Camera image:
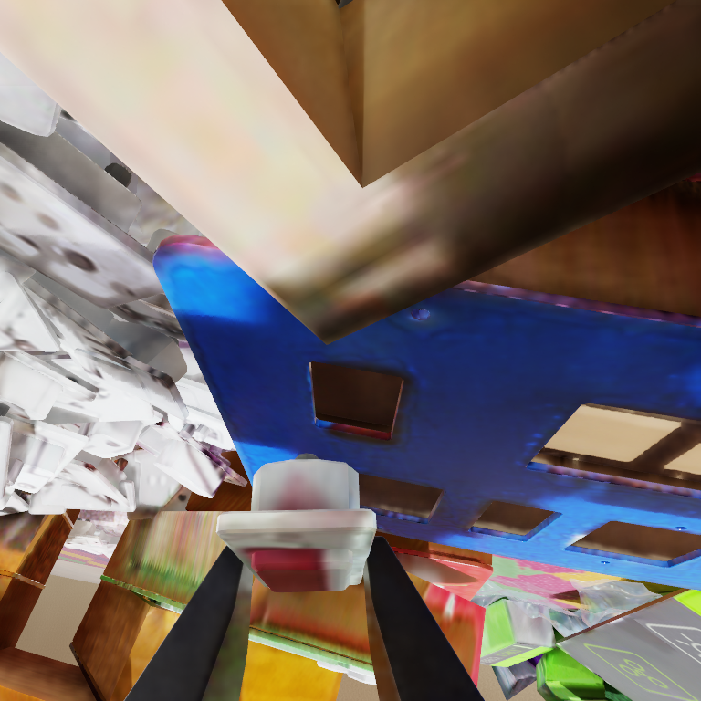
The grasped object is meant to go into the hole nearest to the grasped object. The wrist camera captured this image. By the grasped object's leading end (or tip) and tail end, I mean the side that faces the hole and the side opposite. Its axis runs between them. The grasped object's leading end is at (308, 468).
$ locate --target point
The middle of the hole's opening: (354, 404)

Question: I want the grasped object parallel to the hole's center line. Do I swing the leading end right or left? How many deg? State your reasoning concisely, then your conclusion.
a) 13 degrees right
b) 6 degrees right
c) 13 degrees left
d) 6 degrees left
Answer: Leading end at (308, 468)
20 mm back along its center line: (307, 571)
If it were straight, that would be at (283, 569)
The difference has a component of 23.4 px right
At about 5.3 px/mm, that's 23.4 / 5.3 = 4.4 mm
Its tail end leans asin(4.4 / 20) = 13° that way, so its leading end points left
Answer: a
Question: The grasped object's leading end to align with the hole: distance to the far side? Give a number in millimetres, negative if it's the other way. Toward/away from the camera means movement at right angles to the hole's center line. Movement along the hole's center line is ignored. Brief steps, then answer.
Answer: Leading end at (308, 468), hole at (354, 404)
Gap along the axis ≈ 17.6 mm
Pushed straight in, it lands at (326, 395)
Its miss has a component of 3.4 px to the near side
Scale that way ≈ 1.94 px/mm
Offset = 3.4 / 1.94 = 1.8 mm
Answer: 1.8
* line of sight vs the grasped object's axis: 71 degrees
